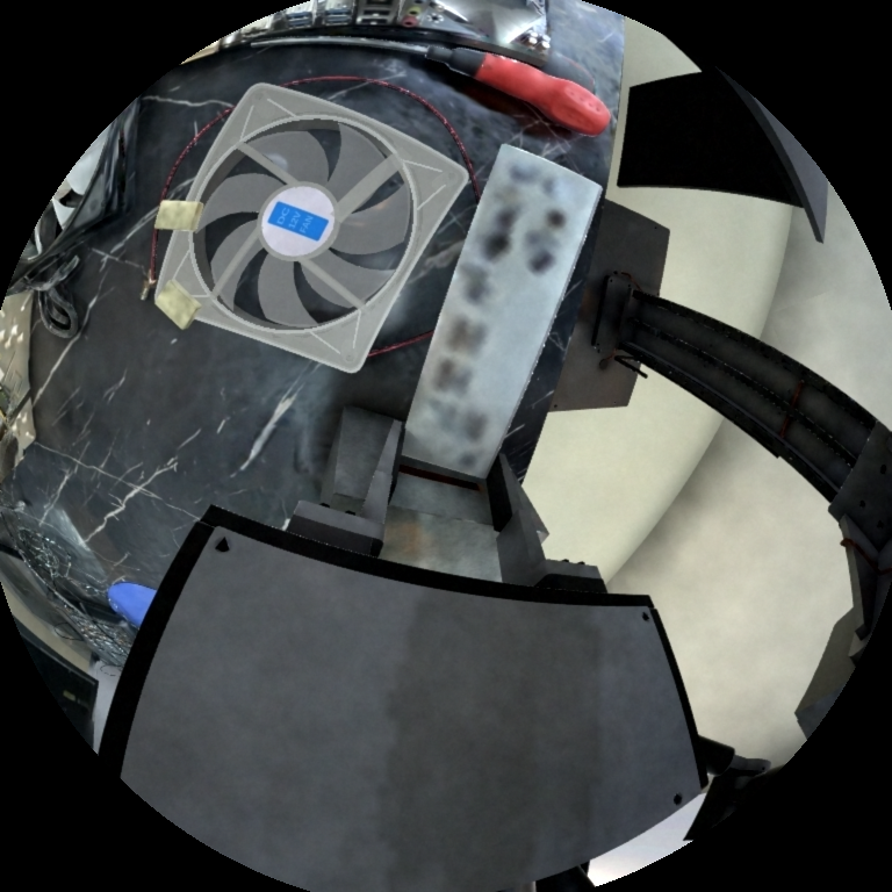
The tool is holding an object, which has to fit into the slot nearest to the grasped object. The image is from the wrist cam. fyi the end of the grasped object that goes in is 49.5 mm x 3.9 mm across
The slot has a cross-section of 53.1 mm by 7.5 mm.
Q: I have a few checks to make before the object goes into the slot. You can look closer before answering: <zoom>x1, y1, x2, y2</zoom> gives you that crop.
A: <zoom>290, 90, 740, 540</zoom>
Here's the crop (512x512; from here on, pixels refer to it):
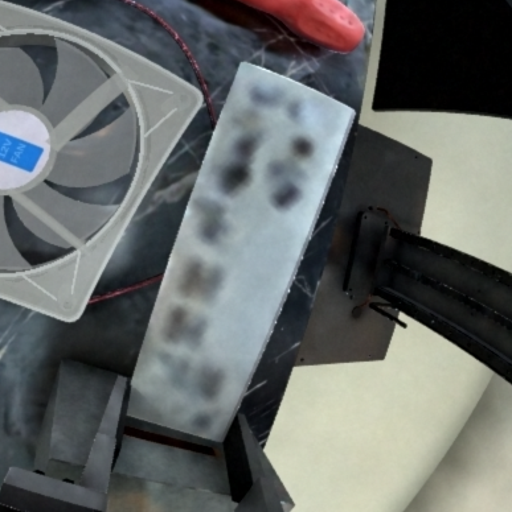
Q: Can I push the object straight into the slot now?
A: No. Tilt the object's tail end 6.6° to the right, pivoting on its leading end. Roll it 14.9° anticlockwise, as seen from its tail end. Shift the object 1.6 mm nearer to the camera. Then slide it straight in.
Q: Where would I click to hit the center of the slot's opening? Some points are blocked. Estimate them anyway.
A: (166,440)
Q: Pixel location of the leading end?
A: (173,428)
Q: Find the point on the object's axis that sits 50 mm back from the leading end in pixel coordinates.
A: (211,327)
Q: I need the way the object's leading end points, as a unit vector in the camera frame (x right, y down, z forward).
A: [-0.32, 0.86, 0.41]
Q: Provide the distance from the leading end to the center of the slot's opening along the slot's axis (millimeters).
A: 6.7 mm
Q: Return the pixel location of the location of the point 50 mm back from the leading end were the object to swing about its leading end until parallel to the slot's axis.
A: (223,333)
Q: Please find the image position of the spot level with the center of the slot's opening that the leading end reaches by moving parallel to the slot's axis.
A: (167,439)
